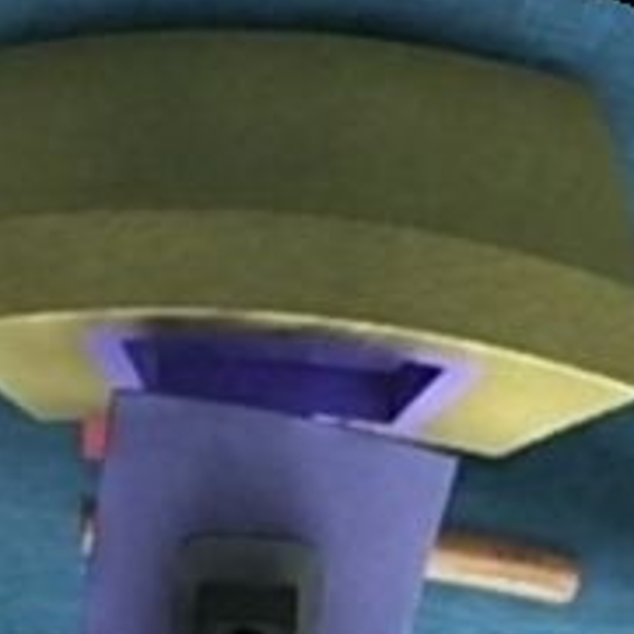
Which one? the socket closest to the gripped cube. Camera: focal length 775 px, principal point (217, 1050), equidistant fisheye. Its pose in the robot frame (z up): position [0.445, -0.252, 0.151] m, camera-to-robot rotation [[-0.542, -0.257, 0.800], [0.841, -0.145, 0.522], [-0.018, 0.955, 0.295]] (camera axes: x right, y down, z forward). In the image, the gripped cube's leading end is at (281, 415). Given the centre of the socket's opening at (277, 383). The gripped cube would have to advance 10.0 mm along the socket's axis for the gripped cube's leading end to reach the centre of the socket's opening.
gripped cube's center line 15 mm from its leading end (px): (264, 493)
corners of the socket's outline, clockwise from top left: (119, 340), (446, 368), (390, 425), (154, 406)
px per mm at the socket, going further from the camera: 1.3
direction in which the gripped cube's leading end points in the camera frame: [0.17, -0.68, -0.71]
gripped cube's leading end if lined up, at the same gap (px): (274, 430)
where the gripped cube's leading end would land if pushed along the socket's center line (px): (285, 365)
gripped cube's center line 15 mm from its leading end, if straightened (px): (275, 494)
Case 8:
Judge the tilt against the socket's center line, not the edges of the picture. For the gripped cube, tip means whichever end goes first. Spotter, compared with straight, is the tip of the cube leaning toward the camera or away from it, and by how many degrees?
Toward the camera, 12°
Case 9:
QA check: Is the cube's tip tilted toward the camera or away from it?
The tip is tilted 12° toward the camera.
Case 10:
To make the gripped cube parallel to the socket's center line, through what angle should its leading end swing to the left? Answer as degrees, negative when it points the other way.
7
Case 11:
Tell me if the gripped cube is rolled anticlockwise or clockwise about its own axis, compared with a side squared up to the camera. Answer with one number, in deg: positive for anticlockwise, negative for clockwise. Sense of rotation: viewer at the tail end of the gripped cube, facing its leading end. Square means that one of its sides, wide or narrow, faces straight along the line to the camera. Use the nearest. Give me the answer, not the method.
-2
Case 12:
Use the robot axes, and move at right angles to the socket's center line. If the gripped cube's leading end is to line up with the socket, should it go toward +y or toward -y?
+y
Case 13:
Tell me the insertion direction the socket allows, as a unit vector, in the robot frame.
[-0.27, -0.12, -0.96]
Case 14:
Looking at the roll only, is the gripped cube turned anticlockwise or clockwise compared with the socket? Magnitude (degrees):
2 deg clockwise
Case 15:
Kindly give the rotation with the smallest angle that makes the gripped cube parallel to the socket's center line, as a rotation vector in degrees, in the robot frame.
[1, -13, 1]
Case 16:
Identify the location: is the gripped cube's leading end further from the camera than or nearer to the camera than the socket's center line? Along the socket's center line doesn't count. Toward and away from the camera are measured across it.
nearer
